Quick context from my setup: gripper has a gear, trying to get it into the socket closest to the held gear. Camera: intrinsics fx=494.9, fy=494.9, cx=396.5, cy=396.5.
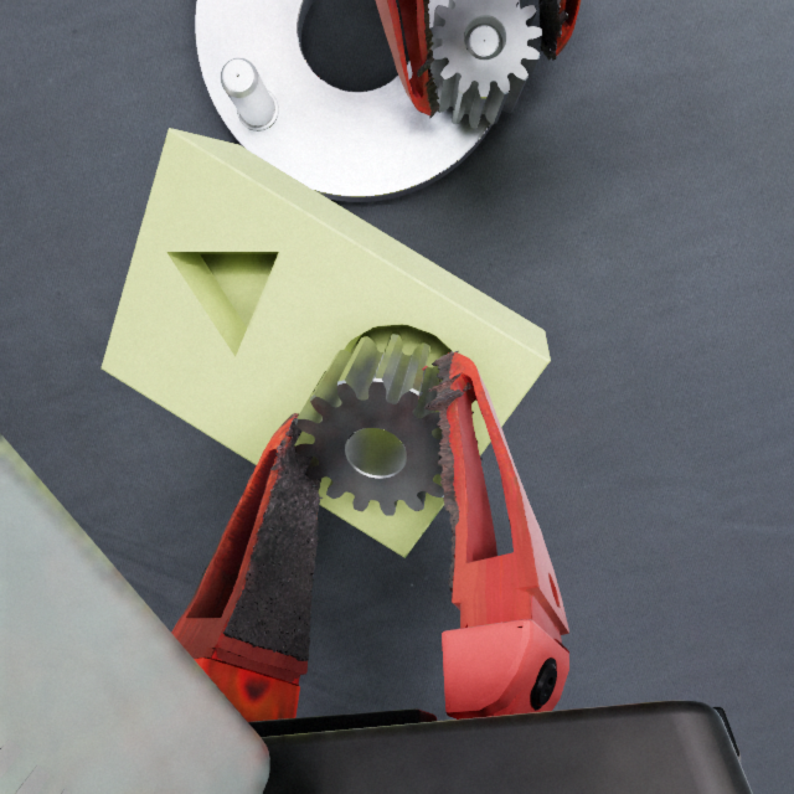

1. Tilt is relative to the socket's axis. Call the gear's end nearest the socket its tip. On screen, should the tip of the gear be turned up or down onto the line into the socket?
down
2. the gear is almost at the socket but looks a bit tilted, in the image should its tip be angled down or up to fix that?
its tip should be angled down.
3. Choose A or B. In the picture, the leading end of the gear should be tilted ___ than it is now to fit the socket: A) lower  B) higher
A
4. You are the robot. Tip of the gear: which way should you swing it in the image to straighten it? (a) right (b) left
a
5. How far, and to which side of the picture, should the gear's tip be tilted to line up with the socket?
4° to the right
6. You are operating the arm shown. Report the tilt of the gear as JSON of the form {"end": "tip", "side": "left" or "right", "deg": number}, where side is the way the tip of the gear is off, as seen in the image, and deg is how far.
{"end": "tip", "side": "left", "deg": 4}
